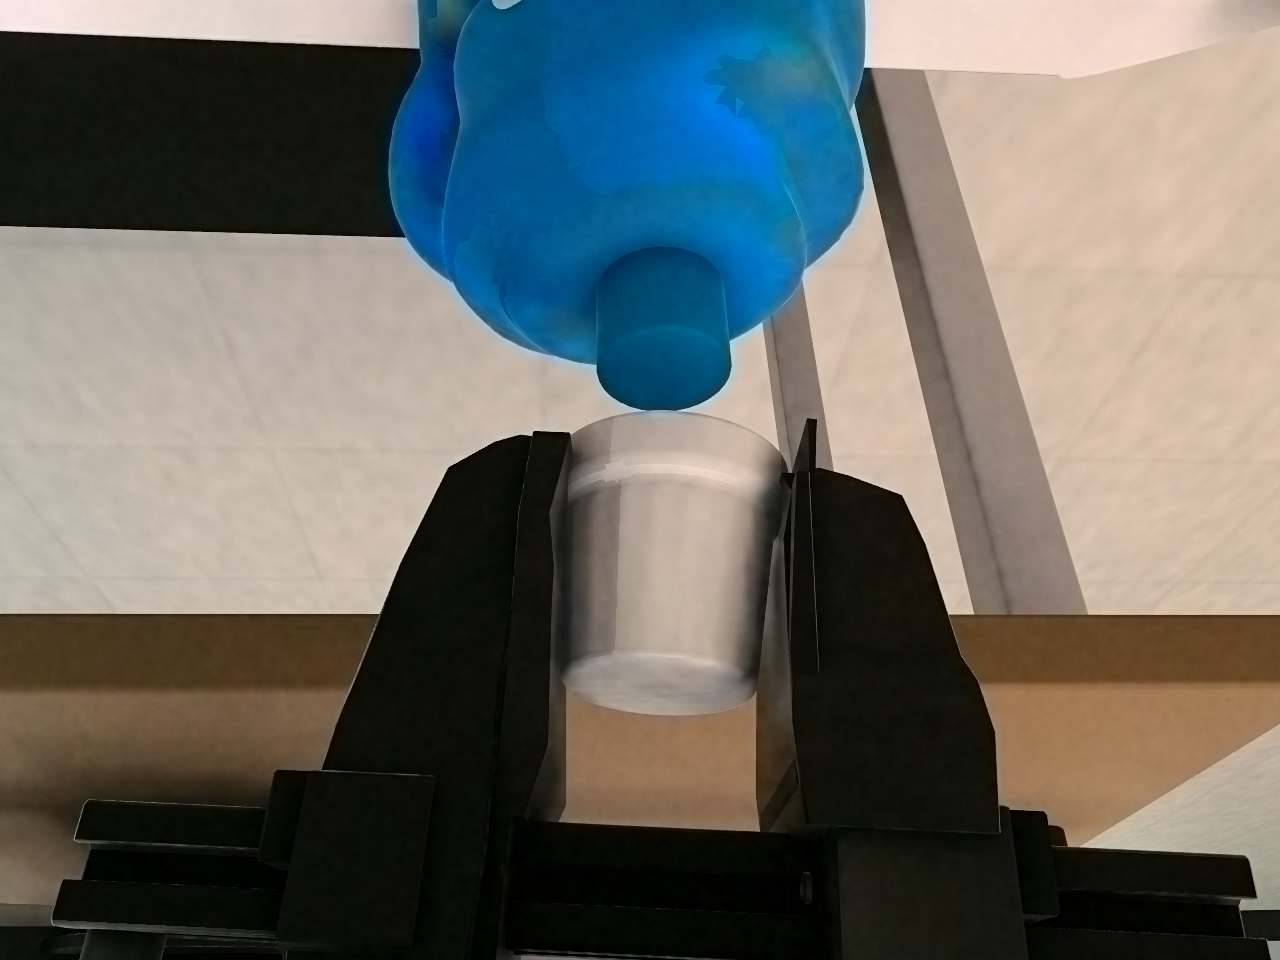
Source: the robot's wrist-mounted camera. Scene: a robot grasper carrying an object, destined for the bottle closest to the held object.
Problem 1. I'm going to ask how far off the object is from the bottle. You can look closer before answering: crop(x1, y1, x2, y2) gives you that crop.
crop(350, 220, 960, 830)
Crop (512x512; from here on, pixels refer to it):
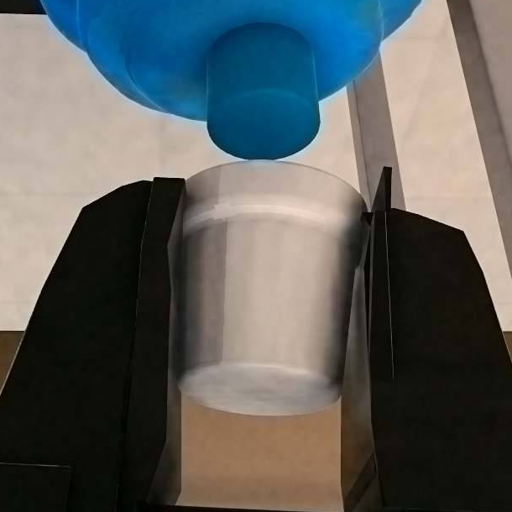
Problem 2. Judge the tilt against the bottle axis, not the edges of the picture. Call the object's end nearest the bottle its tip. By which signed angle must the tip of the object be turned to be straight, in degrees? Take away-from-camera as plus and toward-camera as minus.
+5°
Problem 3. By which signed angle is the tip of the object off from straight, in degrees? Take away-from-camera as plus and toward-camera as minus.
-5°
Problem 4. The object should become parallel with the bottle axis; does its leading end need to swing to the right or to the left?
left
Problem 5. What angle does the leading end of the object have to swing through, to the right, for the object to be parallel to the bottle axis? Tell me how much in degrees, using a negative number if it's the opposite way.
-6
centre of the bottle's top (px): [263, 128]
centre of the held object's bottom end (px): [269, 210]
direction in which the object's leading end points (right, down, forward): [0.07, -0.88, 0.47]
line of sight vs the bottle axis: 51 degrees
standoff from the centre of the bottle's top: 13.3 mm
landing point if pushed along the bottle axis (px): [264, 128]
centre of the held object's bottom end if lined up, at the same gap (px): [268, 209]
